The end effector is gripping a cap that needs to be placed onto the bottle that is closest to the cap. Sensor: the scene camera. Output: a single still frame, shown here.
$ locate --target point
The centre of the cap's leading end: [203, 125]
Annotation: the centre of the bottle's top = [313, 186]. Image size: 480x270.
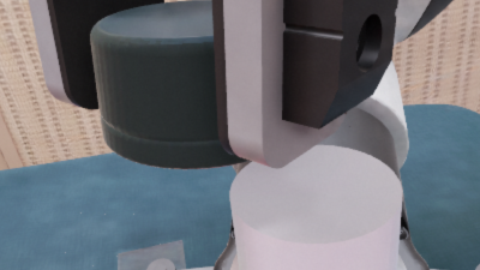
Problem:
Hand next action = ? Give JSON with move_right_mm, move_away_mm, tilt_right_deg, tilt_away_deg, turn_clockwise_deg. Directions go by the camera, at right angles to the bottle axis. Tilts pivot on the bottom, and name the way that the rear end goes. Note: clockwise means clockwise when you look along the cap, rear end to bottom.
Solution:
{"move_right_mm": 16.9, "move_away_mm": -6.5, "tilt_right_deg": -3, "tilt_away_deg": -4, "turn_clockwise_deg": 0}
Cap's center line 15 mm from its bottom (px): [195, 33]
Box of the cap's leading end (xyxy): [104, 92, 301, 171]
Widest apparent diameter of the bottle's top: 173 px
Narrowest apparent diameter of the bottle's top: 97 px
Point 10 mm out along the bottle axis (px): [312, 131]
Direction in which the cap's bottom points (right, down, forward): [0.05, 0.90, 0.43]
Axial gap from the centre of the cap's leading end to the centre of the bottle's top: 9.3 mm
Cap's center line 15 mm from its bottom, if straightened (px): [190, 35]
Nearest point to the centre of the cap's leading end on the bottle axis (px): [312, 135]
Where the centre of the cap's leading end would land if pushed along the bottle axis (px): [210, 173]
